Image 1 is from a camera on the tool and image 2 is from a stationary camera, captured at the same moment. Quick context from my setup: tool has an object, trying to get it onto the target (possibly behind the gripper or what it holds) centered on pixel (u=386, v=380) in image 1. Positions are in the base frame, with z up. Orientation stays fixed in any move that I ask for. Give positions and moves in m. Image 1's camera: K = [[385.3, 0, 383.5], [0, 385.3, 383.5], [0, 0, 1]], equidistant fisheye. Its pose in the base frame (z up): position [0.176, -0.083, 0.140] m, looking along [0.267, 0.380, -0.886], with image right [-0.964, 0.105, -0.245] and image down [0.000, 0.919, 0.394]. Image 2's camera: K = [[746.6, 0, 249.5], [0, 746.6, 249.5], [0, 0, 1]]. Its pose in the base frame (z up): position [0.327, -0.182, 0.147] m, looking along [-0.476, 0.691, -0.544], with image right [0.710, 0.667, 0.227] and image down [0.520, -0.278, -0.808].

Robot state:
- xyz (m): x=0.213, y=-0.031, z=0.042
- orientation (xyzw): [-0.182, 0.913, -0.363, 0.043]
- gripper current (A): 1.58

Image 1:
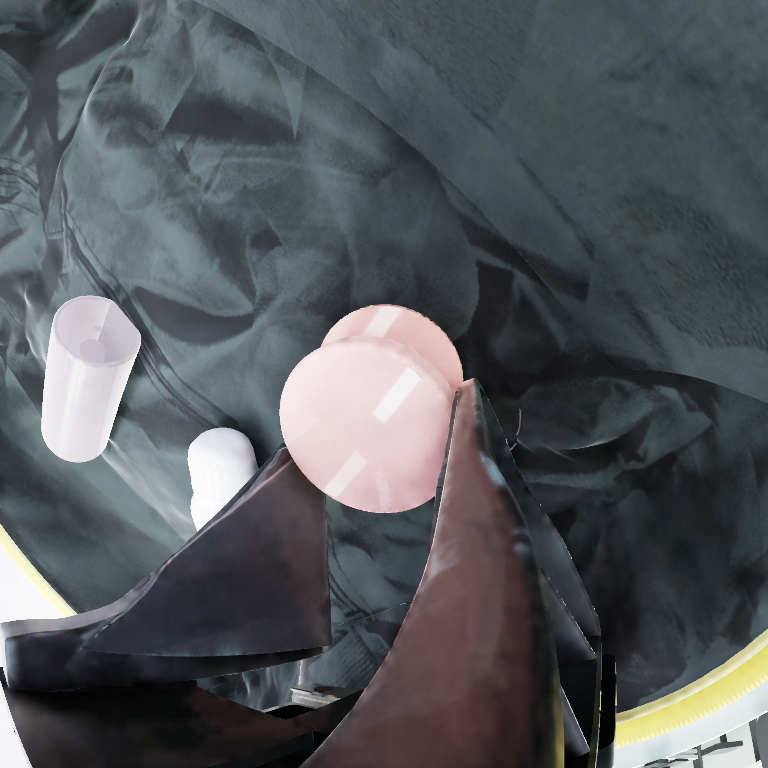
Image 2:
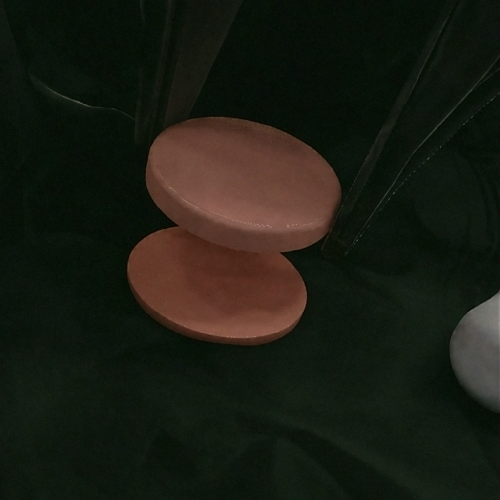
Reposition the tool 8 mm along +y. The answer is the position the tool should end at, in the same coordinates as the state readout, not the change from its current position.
x=0.213, y=-0.023, z=0.042
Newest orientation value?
[-0.182, 0.913, -0.363, 0.043]
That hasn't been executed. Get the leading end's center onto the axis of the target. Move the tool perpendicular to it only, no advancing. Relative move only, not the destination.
x=0.002, y=-0.003, z=0.000
